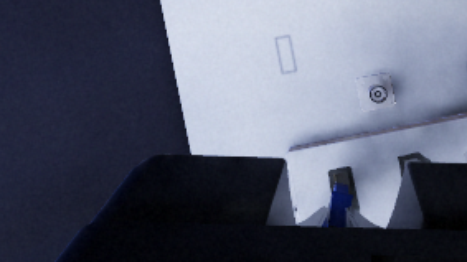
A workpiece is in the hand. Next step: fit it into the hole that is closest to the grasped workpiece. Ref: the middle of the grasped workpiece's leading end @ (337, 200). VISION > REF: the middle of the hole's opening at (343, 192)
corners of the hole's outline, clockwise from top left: (332, 174), (347, 171), (354, 209), (340, 212)
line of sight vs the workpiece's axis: 33.3°
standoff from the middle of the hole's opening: 3.1 mm
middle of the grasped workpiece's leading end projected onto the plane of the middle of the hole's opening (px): (337, 197)
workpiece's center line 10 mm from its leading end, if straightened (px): (336, 208)
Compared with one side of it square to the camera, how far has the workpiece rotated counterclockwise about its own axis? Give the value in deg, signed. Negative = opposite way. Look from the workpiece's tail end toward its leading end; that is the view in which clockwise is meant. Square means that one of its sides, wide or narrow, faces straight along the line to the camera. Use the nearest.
-12.2
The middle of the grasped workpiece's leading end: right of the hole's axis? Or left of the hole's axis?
left
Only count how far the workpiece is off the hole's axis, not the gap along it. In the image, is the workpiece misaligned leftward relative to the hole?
Yes
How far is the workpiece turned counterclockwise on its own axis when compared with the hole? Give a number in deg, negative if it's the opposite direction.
-25.3
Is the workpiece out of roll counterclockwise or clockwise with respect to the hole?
clockwise
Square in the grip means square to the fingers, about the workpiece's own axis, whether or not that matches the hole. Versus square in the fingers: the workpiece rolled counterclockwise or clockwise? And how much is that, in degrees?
12.4° clockwise
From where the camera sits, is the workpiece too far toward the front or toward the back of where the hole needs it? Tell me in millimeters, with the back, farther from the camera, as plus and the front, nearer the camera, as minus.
+2.9 mm
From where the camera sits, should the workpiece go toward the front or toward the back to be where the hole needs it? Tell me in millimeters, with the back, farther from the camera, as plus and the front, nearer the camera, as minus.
-2.9 mm
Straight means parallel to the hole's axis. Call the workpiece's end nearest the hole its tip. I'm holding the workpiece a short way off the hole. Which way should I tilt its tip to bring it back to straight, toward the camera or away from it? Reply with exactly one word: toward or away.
away
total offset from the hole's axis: 4.1 mm
